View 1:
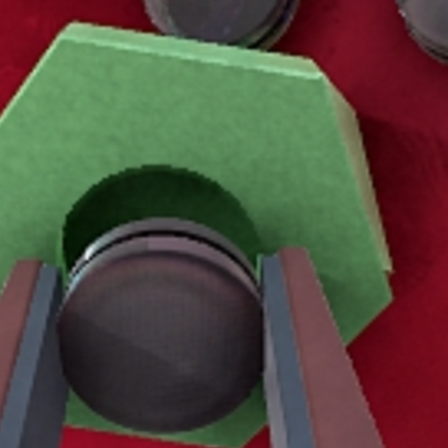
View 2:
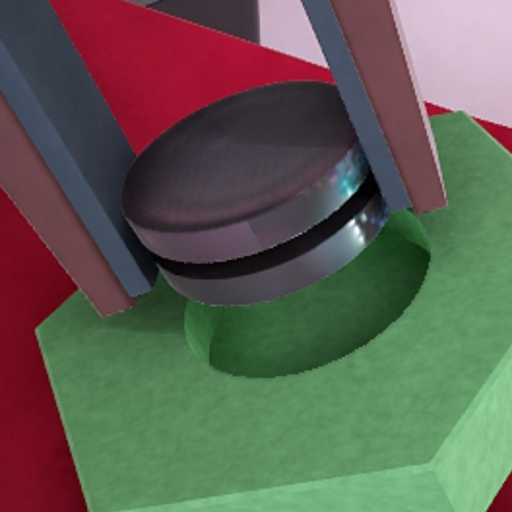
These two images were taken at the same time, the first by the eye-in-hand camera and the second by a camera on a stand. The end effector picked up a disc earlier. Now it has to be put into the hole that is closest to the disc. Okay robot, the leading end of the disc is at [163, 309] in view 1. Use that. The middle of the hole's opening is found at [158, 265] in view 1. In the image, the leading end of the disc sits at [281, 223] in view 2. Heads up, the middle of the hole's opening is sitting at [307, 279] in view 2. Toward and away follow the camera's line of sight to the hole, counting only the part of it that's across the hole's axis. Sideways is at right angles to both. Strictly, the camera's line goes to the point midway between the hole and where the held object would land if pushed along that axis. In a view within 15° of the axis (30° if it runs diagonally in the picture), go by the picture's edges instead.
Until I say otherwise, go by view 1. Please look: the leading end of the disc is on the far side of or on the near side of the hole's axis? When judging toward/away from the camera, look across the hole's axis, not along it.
Far side

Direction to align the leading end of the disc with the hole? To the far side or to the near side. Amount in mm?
4.9 mm to the near side

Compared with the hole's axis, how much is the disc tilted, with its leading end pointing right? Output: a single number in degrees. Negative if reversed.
-1

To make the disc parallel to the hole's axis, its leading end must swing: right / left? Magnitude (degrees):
1° right

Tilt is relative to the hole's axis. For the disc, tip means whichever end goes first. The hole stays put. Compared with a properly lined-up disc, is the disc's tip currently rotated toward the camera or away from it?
The tip is rotated 2° toward the camera.

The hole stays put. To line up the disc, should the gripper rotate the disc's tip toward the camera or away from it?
Rotate the tip 2° away from the camera.

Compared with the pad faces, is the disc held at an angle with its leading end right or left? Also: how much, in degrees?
0°
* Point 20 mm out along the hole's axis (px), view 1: [152, 316]
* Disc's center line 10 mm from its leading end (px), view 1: [162, 338]
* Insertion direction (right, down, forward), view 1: [0.04, -0.42, 0.91]
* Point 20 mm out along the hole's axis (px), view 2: [248, 168]
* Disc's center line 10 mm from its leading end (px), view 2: [250, 166]
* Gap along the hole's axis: 6.8 mm
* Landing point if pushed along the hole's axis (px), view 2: [300, 258]
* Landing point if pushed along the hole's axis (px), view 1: [165, 292]
